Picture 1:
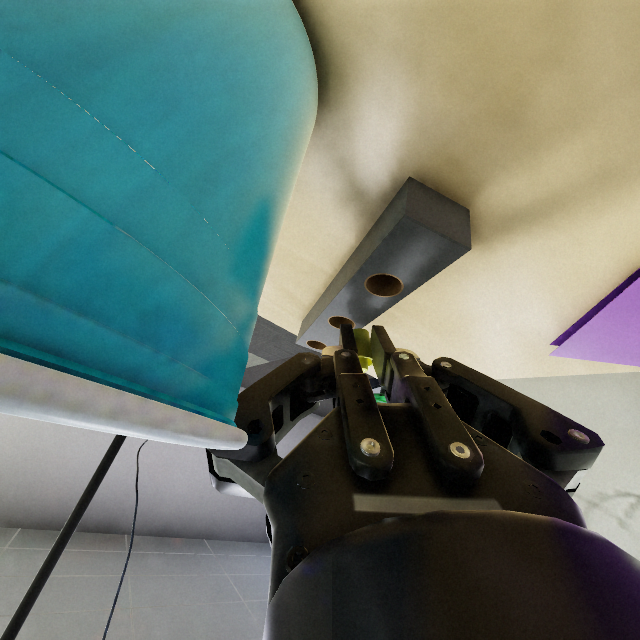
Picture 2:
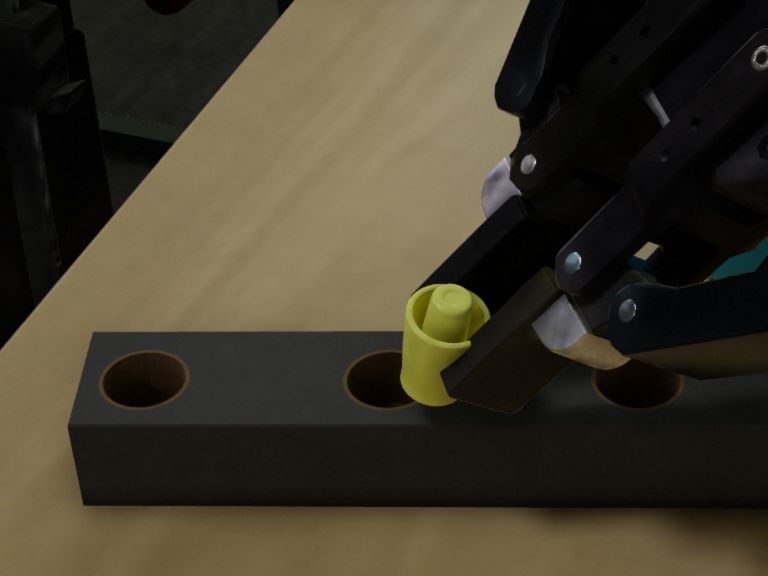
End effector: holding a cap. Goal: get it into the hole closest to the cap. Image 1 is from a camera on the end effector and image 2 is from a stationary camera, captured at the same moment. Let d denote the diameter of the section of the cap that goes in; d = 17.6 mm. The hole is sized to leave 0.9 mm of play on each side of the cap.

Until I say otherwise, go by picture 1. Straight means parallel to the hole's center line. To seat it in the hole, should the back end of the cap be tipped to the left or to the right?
left
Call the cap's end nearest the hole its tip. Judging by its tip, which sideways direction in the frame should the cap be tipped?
Right
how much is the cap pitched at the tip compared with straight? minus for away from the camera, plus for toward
-6.8°
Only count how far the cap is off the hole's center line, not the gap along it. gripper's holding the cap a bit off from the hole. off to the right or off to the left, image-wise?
to the right
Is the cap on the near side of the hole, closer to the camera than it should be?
Yes
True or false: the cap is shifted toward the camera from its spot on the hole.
True
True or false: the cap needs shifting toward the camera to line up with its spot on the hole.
False
